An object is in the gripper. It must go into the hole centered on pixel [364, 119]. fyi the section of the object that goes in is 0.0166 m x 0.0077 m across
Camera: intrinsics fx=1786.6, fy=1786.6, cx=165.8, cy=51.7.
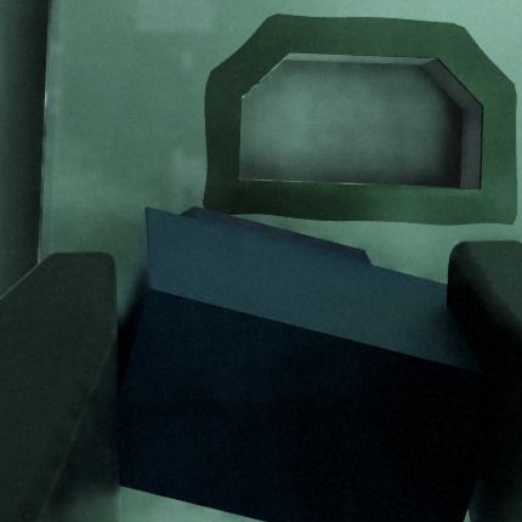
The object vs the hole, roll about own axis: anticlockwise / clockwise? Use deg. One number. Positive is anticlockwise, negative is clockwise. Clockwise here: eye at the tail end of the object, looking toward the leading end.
-11

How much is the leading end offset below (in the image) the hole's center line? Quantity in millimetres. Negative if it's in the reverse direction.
11.5

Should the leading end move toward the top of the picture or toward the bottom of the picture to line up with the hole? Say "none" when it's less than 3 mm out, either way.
up

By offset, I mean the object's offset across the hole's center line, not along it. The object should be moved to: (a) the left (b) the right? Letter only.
b

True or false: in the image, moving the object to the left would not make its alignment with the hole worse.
False

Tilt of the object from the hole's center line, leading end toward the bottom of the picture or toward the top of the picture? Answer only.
up

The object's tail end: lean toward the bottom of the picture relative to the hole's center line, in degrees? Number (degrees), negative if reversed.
15

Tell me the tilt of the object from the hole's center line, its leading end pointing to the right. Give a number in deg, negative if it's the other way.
-3

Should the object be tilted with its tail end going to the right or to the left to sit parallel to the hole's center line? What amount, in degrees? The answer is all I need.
left, 3 degrees

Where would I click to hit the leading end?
(264, 278)

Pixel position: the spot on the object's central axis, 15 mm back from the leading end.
(283, 355)

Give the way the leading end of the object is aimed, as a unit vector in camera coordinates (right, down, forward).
[-0.02, -0.20, 0.98]

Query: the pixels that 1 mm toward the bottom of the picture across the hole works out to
13.1

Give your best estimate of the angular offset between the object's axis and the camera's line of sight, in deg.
19 degrees

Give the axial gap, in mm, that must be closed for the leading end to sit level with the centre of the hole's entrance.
Unclear when looking along the axis: probably 1 to 15 mm. A side view would settle it.

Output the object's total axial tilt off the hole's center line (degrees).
15 degrees
